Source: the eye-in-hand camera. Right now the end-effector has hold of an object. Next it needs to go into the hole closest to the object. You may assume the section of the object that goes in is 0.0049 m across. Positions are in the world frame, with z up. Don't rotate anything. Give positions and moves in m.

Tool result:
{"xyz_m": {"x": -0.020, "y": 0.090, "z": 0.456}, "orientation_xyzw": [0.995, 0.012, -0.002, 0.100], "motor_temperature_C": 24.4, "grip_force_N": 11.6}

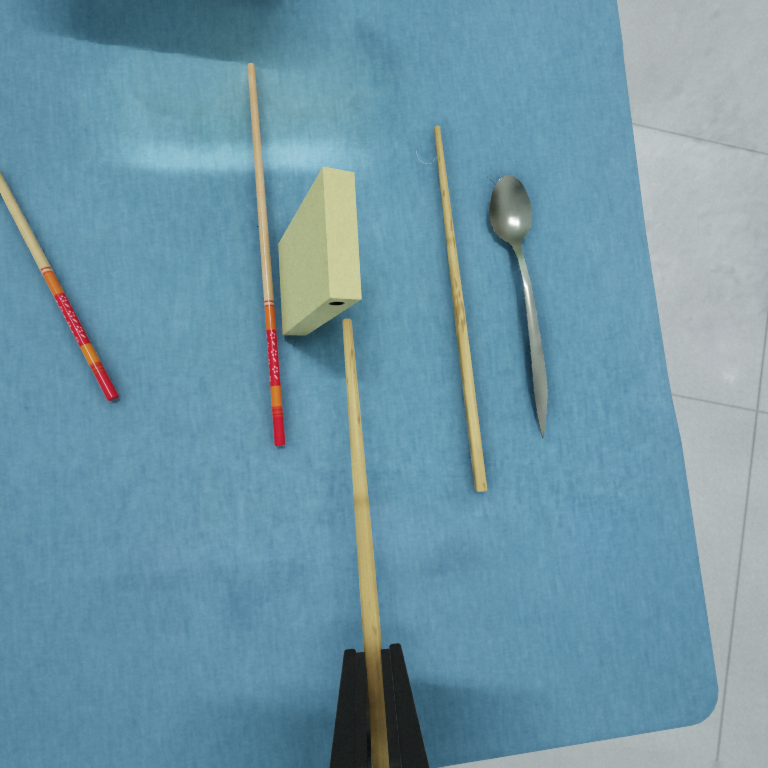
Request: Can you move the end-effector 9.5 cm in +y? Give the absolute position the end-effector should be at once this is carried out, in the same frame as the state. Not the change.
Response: {"x": -0.020, "y": 0.185, "z": 0.456}
